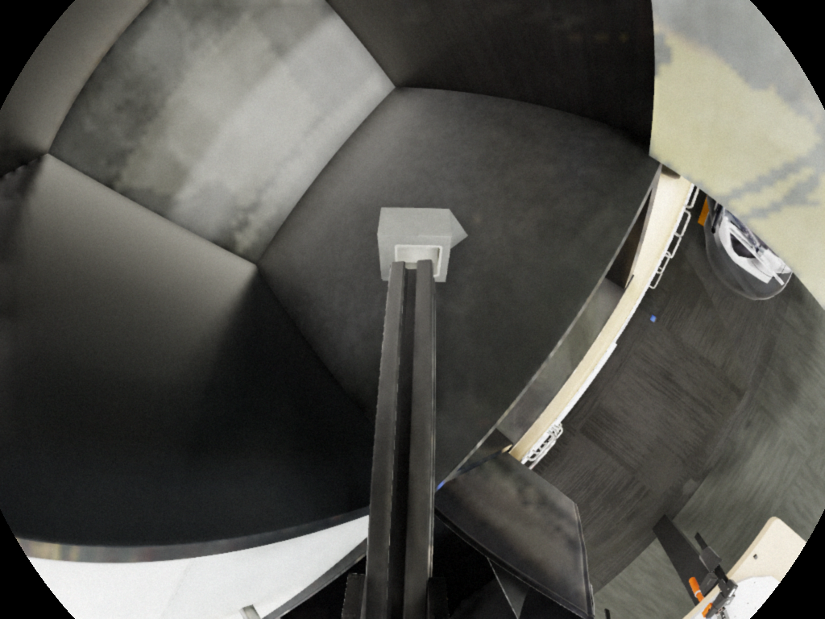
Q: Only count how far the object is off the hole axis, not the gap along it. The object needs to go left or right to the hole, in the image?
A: Right
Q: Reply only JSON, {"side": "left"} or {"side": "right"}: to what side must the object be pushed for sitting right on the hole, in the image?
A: {"side": "right"}
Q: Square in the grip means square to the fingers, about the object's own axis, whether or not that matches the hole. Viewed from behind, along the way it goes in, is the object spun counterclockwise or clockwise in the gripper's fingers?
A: counterclockwise
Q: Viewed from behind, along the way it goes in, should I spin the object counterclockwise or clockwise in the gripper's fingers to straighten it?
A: clockwise
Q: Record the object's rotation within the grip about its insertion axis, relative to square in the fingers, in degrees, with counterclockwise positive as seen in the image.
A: +9°
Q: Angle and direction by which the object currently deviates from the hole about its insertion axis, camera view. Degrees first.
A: 8° counterclockwise
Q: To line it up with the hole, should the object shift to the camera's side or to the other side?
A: the other side
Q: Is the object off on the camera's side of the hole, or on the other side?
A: the camera's side
